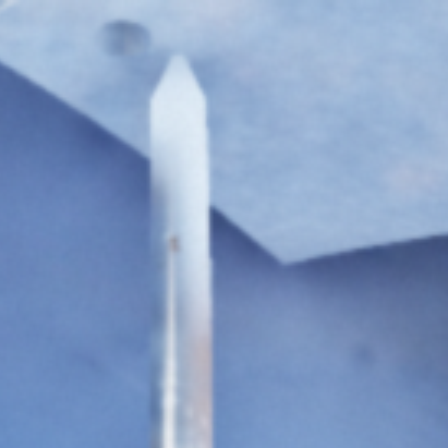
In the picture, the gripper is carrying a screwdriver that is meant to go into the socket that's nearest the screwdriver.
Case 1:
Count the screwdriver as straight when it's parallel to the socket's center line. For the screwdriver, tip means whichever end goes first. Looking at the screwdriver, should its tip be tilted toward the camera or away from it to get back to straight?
toward
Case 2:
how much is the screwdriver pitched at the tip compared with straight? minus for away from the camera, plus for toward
-6°
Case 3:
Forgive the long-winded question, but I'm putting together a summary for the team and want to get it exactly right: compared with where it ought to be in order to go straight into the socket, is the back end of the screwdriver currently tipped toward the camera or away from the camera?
Toward
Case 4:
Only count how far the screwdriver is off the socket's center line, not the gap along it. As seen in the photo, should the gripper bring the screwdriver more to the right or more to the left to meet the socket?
It should bring it more to the left.
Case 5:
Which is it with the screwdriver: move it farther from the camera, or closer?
Move it closer to the camera, 3 mm.
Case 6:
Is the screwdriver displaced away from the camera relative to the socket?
Yes
